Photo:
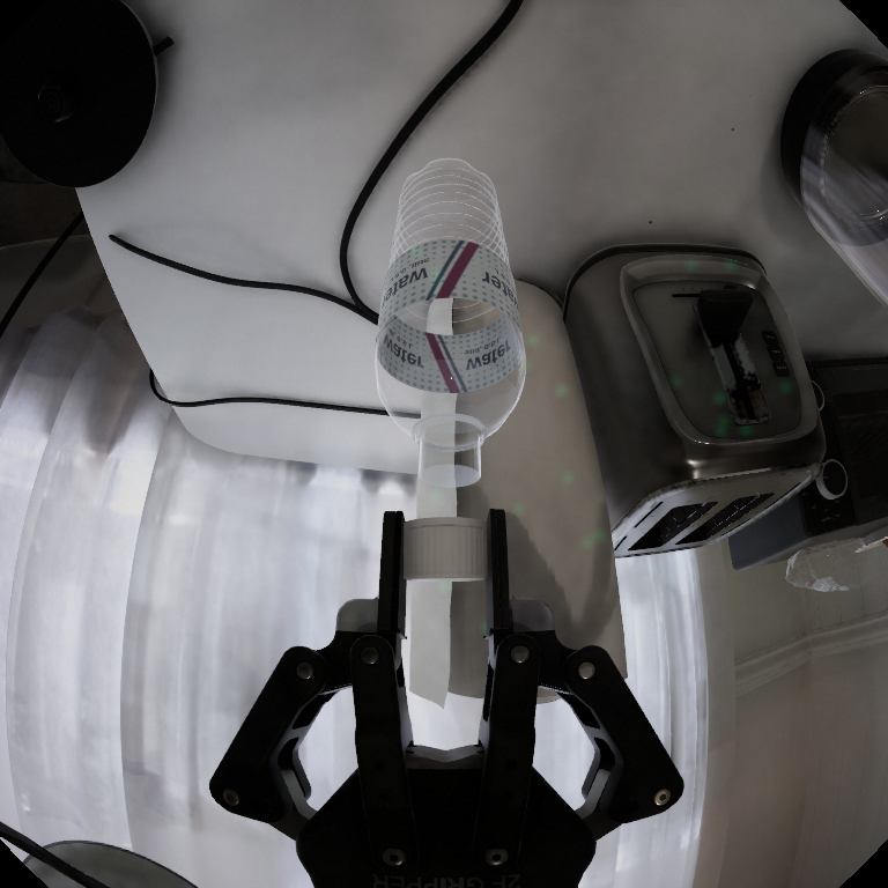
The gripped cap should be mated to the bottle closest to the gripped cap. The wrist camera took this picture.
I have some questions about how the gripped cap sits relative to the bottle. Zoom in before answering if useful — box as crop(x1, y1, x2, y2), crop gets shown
crop(330, 450, 560, 680)
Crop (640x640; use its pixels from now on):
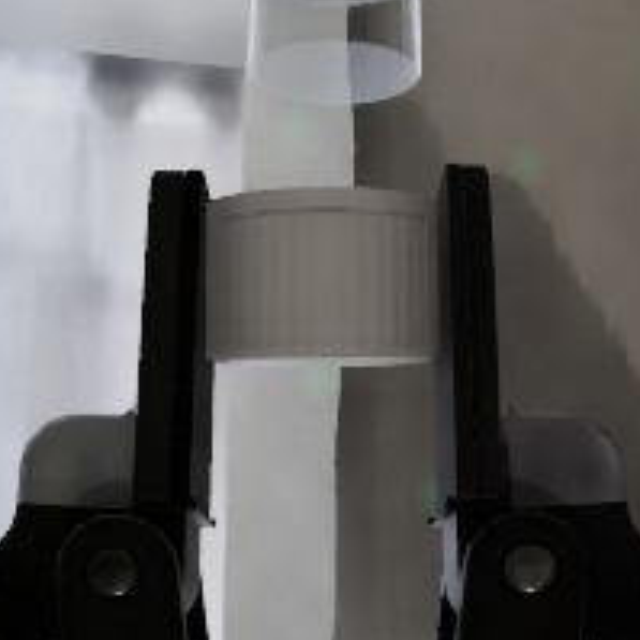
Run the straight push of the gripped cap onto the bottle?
Not yet. Tilt the gripped cap's tail end 5° to the near side, pivoting on its leading end. Shift the gripped cap 1.6 mm right and 5.3 mm to the far side. Then guide it straight on.
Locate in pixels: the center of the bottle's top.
(333, 76)
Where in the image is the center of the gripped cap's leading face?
(320, 209)
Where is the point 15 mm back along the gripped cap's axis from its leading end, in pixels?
(321, 336)
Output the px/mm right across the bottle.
7.8
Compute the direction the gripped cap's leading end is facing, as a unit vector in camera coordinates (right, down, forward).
[-0.01, -0.93, 0.37]
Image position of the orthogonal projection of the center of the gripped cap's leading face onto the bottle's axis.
(333, 220)
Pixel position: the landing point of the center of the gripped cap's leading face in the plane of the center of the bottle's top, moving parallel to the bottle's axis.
(321, 60)
